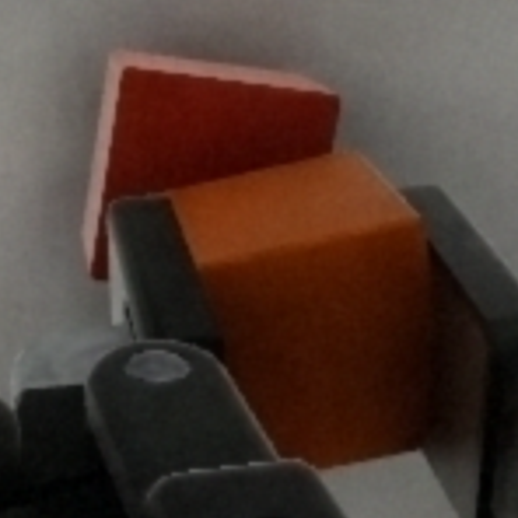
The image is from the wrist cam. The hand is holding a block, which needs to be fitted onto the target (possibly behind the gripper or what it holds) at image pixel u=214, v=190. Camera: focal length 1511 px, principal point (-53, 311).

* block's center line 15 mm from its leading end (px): (290, 322)
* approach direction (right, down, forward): [0.04, -0.25, 0.97]
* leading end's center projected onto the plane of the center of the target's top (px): (258, 268)
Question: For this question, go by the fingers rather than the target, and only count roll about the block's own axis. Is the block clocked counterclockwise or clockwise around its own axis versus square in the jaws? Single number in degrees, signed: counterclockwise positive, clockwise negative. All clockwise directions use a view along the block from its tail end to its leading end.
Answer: 11
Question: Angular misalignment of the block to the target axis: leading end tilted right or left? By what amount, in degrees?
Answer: 3° left
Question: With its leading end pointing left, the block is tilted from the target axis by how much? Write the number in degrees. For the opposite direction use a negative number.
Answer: 3
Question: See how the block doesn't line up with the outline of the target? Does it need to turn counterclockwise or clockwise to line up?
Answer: clockwise
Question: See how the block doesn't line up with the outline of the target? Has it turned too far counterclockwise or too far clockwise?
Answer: counterclockwise
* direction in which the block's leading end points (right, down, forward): [0.00, -0.37, 0.93]
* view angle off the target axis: 12°
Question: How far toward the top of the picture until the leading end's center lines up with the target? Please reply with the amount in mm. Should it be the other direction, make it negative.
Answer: 9
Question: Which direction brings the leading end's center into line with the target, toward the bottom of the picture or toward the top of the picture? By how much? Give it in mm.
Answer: 9 mm up
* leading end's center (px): (263, 274)
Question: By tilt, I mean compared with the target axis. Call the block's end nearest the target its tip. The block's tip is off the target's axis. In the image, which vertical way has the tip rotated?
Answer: Up
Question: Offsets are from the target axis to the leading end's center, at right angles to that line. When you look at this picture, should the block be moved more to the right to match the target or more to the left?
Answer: left
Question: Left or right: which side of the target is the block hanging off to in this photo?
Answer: right
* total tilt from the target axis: 8°
